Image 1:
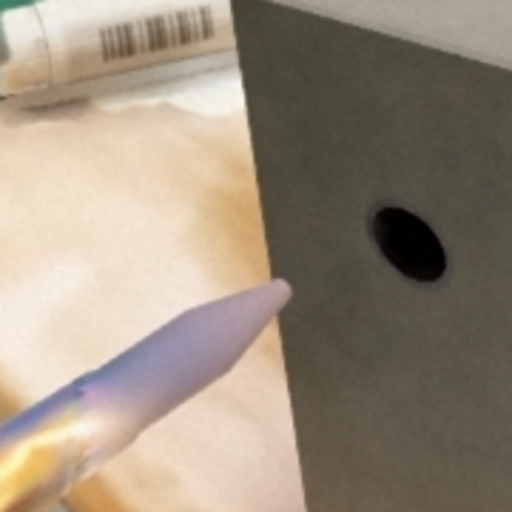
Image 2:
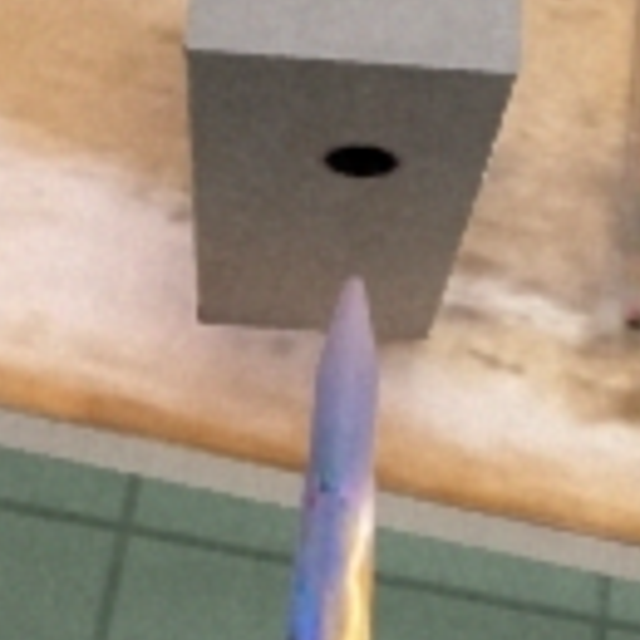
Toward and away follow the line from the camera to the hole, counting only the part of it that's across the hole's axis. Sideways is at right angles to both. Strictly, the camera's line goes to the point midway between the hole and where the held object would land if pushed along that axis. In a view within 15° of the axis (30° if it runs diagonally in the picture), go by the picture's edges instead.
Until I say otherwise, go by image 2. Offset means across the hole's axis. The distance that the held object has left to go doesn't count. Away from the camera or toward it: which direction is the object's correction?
Away from the camera.
